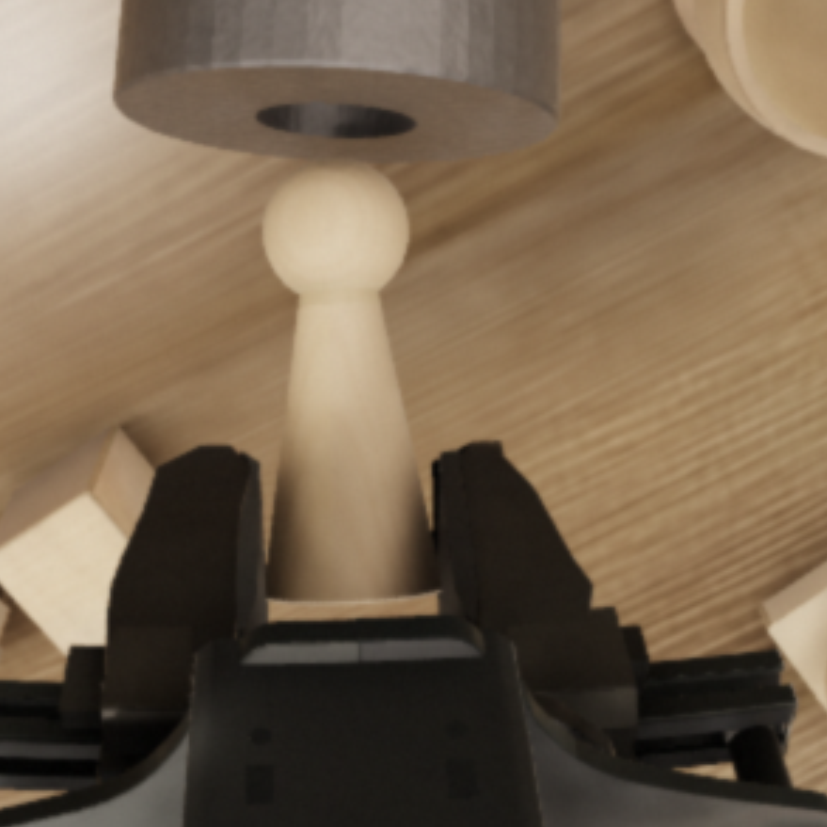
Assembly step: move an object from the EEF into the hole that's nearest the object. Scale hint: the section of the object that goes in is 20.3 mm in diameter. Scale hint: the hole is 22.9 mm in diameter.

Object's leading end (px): [332, 159]
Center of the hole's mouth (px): [335, 121]
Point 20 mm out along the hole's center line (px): [328, 262]
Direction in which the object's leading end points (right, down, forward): [-0.05, -0.97, 0.24]
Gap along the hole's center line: 6 mm
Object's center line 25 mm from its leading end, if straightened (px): [323, 337]
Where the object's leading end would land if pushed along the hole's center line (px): [334, 120]

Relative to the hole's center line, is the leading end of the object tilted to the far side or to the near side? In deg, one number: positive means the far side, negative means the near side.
+1

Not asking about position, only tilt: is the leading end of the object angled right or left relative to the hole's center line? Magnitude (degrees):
5° left

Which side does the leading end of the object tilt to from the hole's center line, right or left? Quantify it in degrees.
5° left
